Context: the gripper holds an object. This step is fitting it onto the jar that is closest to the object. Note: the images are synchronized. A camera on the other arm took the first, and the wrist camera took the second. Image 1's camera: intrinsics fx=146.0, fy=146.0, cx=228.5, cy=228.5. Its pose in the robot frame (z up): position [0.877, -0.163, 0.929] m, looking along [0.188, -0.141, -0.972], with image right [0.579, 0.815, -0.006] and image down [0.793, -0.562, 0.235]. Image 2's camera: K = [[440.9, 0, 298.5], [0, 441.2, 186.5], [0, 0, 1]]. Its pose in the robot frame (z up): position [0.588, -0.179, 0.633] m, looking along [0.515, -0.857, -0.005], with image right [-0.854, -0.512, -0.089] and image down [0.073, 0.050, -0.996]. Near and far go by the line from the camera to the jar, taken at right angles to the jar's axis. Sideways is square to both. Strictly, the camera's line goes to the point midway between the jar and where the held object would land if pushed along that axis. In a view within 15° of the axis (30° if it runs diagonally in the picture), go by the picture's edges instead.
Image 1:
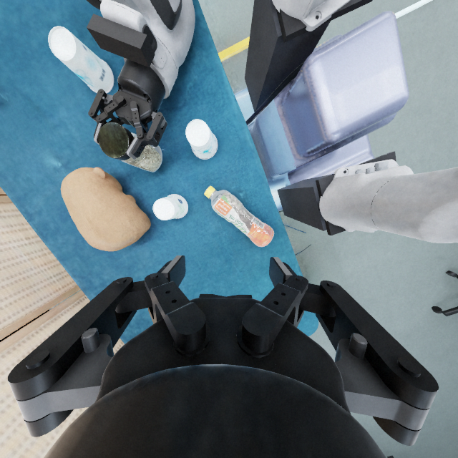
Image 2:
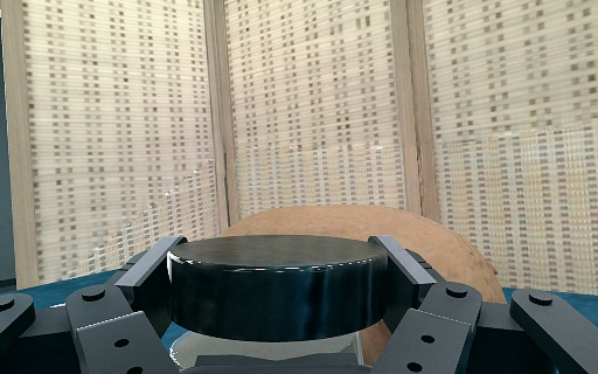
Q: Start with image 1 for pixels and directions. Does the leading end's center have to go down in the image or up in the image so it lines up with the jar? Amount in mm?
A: down, 2.5 mm
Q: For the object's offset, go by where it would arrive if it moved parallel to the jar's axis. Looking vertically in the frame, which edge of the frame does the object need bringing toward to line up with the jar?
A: The bottom edge
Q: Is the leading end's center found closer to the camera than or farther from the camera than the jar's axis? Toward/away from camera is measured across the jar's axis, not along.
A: farther
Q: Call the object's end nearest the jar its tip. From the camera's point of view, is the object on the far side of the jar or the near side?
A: The far side
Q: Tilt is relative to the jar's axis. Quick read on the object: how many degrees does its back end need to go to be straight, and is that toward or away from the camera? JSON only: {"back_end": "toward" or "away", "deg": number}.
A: {"back_end": "toward", "deg": 5}
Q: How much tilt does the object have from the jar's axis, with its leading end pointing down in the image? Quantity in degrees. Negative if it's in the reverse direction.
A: 0
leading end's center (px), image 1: (120, 143)
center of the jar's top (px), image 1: (125, 147)
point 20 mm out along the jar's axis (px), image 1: (118, 144)
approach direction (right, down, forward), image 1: [0.01, -0.23, 0.97]
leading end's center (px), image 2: (278, 304)
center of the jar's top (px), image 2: (265, 332)
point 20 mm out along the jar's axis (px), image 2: (260, 268)
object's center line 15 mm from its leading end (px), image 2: (278, 254)
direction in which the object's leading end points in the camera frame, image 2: [0.00, 1.00, 0.01]
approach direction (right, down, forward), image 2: [0.09, 1.00, 0.01]
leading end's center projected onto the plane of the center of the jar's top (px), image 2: (280, 334)
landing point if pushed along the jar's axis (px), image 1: (123, 145)
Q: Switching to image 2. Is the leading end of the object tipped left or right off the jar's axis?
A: left
